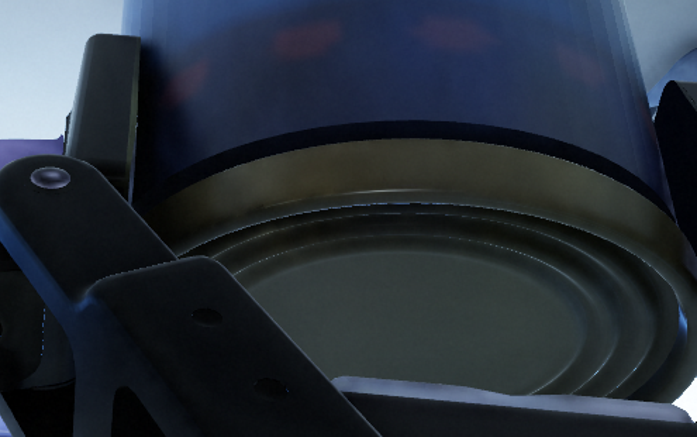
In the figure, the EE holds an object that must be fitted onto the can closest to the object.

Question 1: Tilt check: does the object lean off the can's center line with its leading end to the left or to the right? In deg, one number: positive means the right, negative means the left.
0
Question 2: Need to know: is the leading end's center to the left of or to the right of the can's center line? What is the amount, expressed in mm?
0 mm
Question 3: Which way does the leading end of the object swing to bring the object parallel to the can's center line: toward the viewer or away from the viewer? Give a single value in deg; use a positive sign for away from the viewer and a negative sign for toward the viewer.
-4
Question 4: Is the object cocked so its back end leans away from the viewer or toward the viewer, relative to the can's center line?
toward
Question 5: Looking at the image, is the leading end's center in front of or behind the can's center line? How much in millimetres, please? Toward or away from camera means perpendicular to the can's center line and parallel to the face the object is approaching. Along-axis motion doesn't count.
0 mm
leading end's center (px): [387, 317]
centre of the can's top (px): [382, 283]
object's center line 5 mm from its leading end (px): [390, 353]
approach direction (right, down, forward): [0.04, -0.81, 0.58]
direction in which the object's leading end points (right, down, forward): [0.06, -0.77, 0.64]
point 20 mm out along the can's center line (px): [392, 434]
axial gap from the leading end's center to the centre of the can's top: 5 mm
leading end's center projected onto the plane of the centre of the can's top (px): [385, 284]
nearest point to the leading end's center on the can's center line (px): [384, 316]
